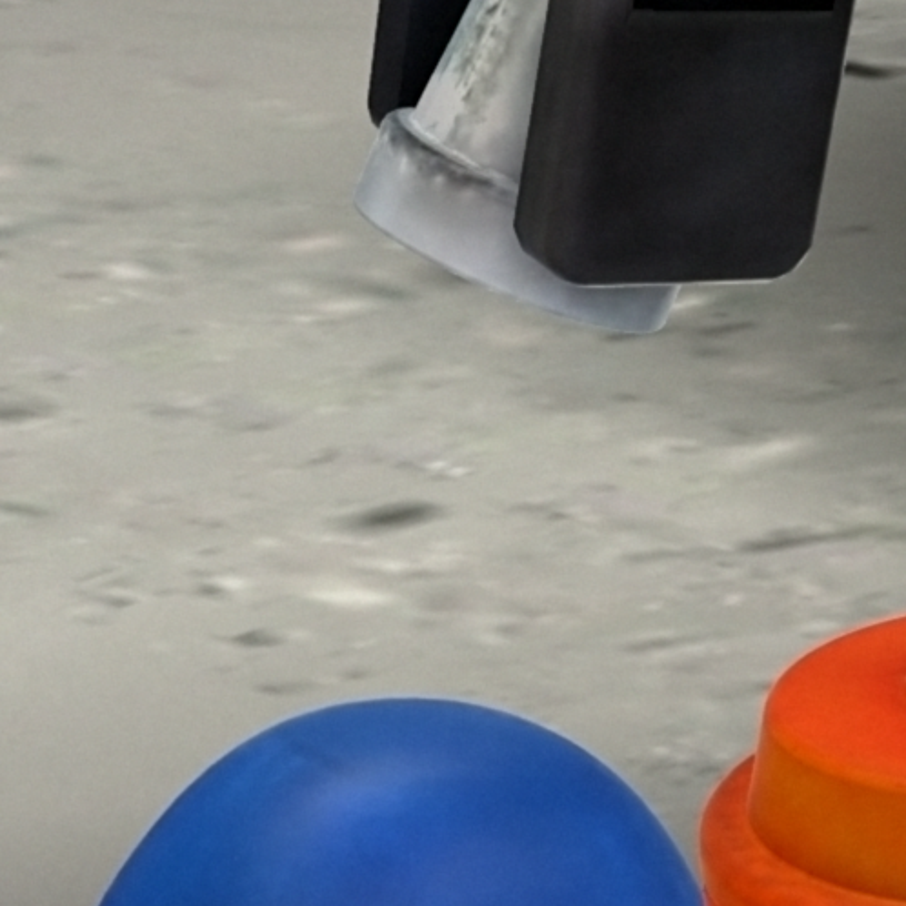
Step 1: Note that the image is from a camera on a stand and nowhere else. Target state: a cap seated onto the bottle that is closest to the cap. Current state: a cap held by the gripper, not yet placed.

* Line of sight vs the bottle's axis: 68°
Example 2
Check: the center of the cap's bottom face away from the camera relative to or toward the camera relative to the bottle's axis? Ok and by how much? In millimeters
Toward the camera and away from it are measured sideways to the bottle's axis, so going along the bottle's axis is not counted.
Away, 0.4 mm
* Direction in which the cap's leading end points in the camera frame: [-0.38, 0.89, 0.24]
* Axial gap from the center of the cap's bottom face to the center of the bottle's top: 37.6 mm
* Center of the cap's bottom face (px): (506,264)
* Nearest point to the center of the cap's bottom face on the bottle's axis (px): (414,261)
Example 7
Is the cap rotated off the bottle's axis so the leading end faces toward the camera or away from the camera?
Toward
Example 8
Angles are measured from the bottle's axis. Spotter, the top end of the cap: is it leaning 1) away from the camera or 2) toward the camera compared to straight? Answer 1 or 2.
1
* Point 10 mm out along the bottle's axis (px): (398,603)
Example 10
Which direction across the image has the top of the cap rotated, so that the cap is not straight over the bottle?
Right
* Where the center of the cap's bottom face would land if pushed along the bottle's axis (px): (481,726)
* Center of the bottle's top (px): (392,724)
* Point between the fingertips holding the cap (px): (583,200)
